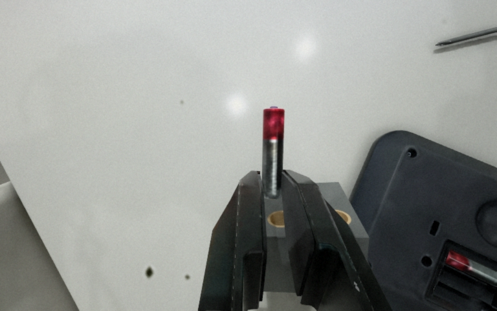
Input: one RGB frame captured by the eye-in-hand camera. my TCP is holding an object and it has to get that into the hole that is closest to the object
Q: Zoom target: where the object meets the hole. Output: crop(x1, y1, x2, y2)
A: crop(200, 130, 350, 280)
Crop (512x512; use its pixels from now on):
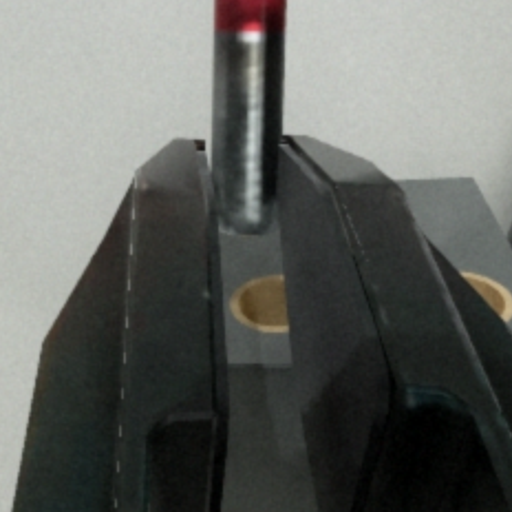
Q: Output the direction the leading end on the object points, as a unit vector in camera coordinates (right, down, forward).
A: [-0.01, 0.99, 0.12]
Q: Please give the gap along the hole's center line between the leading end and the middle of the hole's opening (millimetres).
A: 13.2 mm
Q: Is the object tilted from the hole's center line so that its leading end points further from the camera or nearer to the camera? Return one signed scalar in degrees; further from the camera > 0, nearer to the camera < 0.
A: -13
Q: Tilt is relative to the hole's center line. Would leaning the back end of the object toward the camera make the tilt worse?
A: No
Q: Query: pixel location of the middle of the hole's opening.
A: (275, 302)
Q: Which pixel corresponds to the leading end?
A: (244, 228)
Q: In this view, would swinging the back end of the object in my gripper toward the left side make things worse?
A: No
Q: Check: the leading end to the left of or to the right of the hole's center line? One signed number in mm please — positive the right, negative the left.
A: -3.7
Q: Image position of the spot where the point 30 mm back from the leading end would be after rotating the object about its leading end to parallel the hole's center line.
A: (226, 32)
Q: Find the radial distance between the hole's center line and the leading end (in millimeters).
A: 3.7 mm
